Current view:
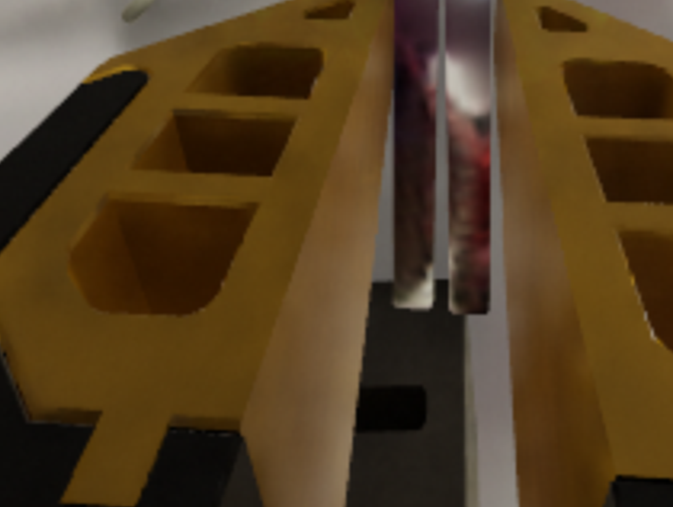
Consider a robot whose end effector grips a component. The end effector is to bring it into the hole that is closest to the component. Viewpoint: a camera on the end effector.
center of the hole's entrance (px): (365, 408)
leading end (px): (441, 304)
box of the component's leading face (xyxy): [392, 293, 490, 315]
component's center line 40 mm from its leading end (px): (441, 78)

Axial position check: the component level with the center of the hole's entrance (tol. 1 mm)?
no
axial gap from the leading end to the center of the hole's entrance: 16 mm
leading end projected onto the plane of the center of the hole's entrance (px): (449, 393)
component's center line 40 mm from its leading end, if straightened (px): (420, 56)

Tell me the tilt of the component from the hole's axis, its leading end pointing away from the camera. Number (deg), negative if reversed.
8.5

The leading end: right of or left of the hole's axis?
right

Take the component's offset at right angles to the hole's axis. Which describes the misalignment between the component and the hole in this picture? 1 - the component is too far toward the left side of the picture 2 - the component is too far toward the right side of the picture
2
